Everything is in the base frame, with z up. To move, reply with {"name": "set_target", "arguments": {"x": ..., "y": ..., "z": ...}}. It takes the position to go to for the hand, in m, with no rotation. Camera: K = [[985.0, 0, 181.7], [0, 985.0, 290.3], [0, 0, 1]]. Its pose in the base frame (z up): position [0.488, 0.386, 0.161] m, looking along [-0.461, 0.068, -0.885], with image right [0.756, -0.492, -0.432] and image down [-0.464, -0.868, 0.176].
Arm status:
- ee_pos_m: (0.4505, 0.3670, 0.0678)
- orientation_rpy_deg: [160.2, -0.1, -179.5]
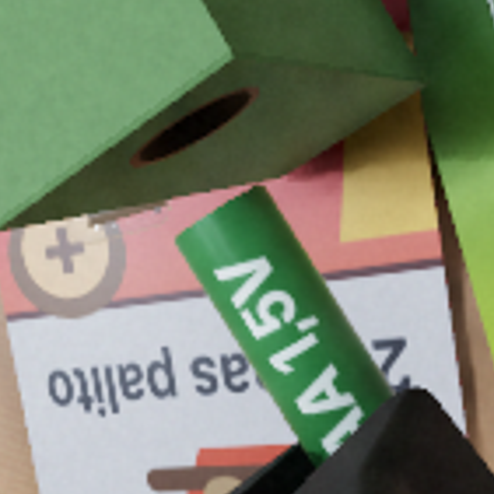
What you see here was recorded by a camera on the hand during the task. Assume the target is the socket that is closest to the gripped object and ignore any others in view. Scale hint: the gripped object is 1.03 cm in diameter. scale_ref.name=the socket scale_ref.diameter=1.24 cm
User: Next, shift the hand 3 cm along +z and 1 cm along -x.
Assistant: {"name": "set_target", "arguments": {"x": 0.4405, "y": 0.3670, "z": 0.0978}}
